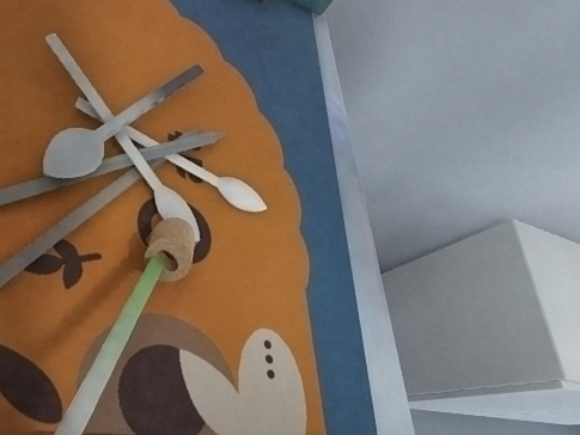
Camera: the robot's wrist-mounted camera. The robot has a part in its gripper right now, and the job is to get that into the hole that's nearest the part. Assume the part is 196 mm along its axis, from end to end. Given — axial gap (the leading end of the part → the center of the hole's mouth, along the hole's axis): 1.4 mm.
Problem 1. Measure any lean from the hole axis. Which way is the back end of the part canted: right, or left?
It's canted left.

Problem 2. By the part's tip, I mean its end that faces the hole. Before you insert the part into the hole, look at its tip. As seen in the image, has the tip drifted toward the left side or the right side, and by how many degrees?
The right side, 5 degrees

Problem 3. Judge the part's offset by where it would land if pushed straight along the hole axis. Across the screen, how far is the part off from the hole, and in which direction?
4.9 mm to the left

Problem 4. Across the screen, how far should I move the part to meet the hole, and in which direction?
4.9 mm to the right

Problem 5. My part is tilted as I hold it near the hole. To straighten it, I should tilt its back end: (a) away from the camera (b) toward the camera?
b

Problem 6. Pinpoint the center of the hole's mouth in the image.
(167, 260)

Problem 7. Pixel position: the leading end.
(158, 260)

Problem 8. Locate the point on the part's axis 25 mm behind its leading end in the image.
(145, 285)

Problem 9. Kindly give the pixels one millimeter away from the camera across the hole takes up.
1.7

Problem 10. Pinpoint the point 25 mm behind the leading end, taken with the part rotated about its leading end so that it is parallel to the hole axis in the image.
(151, 282)

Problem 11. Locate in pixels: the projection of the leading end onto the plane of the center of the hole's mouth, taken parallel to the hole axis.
(158, 259)
